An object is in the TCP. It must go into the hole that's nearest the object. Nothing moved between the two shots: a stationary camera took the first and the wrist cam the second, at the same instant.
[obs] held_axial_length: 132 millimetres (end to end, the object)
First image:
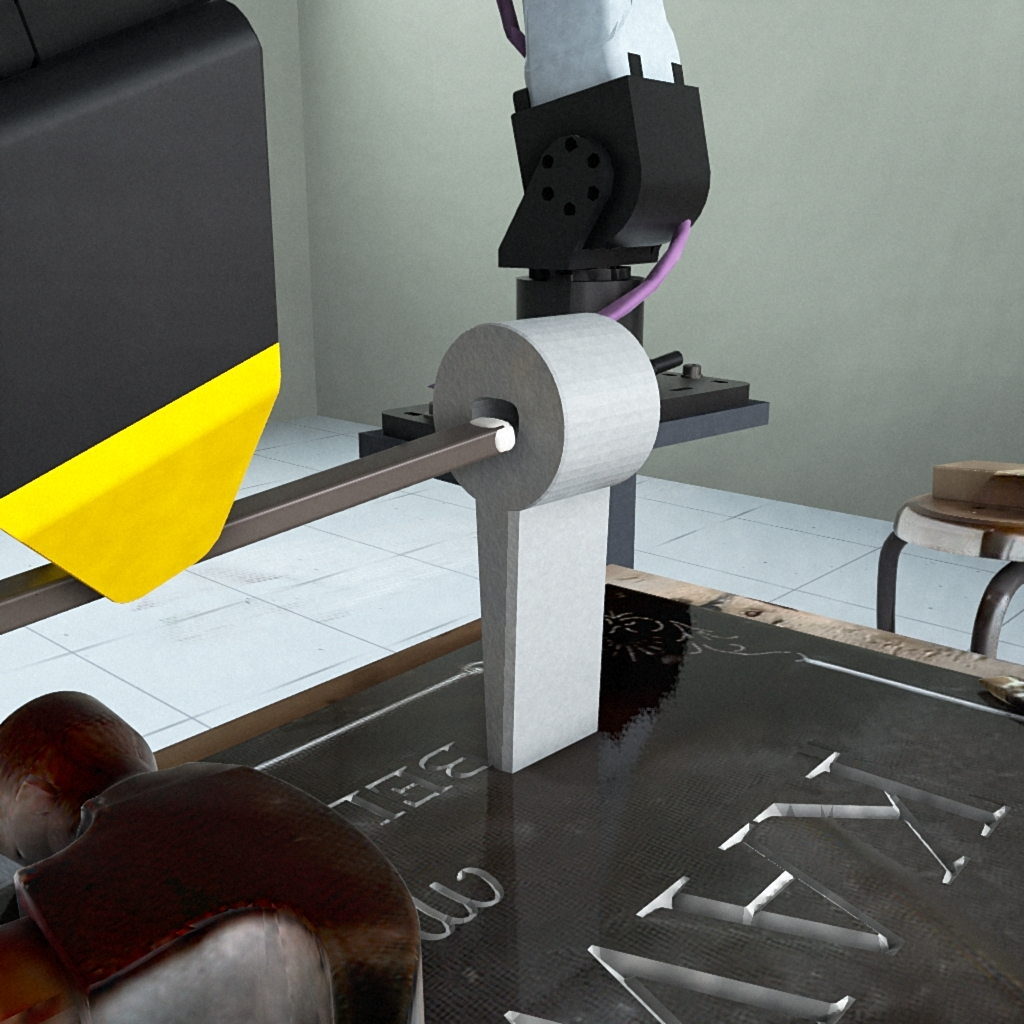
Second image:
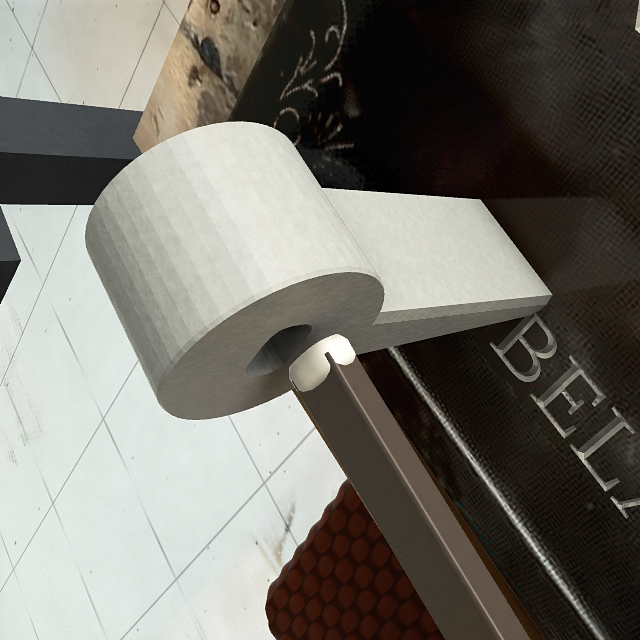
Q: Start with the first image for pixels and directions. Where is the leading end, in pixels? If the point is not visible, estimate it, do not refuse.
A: x=501, y=431
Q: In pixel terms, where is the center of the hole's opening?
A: x=495, y=419
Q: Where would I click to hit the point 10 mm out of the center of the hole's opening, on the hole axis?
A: x=451, y=427
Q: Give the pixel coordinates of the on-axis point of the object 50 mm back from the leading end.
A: x=226, y=527
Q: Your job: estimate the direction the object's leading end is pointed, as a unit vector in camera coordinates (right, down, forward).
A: [0.77, -0.31, 0.55]
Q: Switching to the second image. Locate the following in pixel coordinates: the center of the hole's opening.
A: x=277, y=351
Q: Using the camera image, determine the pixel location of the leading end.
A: x=311, y=349
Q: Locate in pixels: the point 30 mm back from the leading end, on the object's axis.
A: x=442, y=565
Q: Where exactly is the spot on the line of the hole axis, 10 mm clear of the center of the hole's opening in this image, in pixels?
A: x=314, y=416
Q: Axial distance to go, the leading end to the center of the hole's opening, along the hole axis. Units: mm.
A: 3 mm
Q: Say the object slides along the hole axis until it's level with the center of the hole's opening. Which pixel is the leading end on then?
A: x=300, y=330
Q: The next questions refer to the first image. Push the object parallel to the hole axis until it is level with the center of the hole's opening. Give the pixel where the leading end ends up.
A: x=513, y=429
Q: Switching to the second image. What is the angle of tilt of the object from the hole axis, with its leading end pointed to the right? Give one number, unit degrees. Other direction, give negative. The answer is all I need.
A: -1
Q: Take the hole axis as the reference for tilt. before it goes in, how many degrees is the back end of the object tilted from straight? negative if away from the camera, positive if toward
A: -11°
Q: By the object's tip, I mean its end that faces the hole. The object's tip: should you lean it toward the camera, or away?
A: away
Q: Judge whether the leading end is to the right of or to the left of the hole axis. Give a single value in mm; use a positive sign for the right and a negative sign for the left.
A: 4
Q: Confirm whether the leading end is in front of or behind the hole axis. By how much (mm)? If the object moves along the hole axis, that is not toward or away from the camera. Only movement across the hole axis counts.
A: in front, 2 mm
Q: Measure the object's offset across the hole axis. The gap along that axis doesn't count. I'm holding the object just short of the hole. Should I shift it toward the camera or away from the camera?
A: I should shift it away from the camera.
